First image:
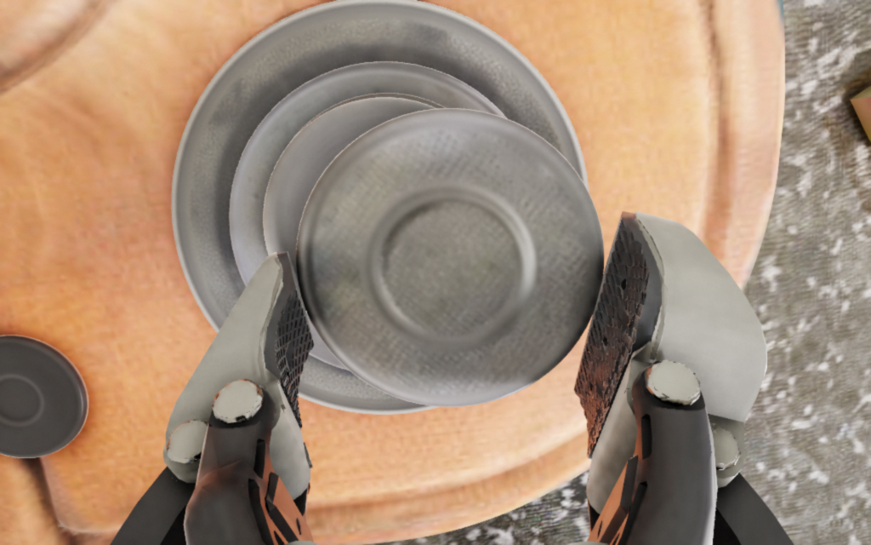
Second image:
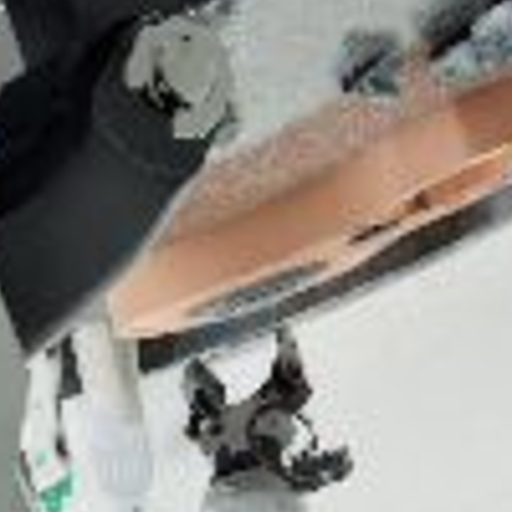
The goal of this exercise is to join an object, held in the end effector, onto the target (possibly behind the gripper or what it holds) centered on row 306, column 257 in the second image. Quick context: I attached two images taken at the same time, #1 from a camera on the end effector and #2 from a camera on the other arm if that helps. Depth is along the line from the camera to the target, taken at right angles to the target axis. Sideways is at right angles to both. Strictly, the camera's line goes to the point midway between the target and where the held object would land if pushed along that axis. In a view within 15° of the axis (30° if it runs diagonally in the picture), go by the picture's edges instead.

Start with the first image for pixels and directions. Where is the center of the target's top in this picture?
(388, 228)

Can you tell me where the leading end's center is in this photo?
(448, 267)

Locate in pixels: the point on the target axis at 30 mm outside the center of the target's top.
(383, 243)

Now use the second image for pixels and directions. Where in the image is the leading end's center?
(245, 345)

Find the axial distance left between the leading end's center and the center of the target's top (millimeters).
30.7 mm

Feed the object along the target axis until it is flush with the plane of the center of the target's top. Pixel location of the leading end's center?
(238, 313)

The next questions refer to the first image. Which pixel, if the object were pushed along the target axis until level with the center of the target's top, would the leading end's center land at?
(441, 247)

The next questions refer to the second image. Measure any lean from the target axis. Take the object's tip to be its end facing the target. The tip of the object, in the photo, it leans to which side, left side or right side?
left

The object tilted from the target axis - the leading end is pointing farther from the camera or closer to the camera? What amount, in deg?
farther, 5°

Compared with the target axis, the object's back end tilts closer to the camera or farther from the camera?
closer
